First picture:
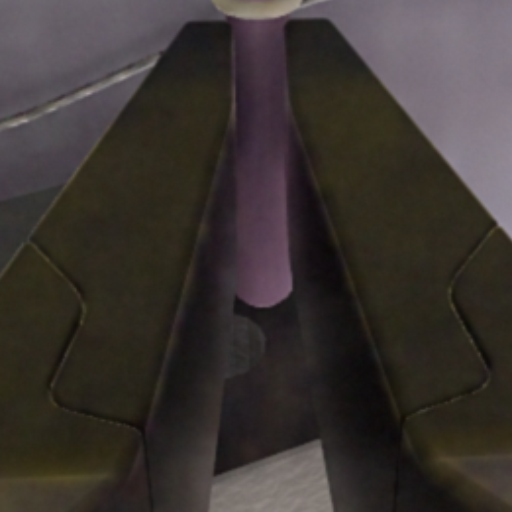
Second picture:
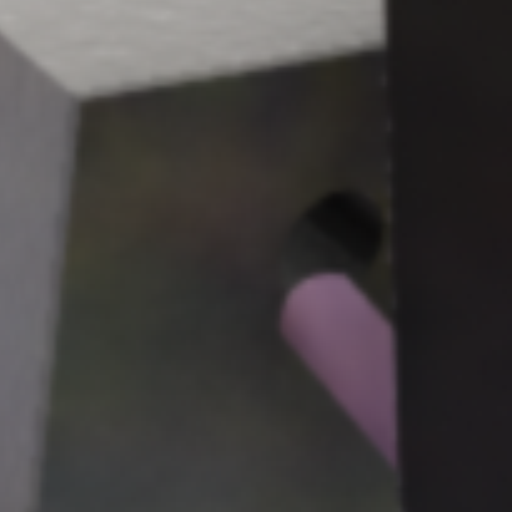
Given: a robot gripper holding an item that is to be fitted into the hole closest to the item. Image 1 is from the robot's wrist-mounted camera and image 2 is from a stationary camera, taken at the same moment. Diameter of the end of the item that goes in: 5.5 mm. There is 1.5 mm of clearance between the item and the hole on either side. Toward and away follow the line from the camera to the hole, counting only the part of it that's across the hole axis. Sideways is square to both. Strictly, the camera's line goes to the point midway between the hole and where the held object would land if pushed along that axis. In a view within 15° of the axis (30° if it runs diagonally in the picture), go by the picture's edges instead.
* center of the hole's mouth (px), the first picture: (221, 345)
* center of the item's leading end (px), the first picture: (263, 293)
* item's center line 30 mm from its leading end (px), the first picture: (257, 14)
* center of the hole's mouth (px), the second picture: (332, 247)
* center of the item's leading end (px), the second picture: (310, 301)
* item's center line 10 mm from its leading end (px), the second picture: (394, 397)
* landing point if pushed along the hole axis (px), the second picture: (272, 269)
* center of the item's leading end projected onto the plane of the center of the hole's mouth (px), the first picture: (264, 325)
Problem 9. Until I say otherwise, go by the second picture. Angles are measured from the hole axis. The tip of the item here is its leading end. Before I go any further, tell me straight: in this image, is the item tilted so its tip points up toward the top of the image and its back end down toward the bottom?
Yes
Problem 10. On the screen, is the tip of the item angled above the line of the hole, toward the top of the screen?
Yes
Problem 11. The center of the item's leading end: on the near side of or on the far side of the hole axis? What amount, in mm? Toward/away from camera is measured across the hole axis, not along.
near side, 3 mm
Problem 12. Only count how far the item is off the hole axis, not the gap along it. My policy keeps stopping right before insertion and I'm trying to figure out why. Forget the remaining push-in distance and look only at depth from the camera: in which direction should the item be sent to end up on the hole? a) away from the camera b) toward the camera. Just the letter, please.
a
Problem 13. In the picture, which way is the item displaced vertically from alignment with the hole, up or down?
Down
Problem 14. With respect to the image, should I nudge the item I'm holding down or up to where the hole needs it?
up
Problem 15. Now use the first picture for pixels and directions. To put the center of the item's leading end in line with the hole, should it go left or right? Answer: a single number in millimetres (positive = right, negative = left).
-4
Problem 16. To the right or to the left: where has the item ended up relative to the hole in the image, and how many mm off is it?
To the right, 4 mm
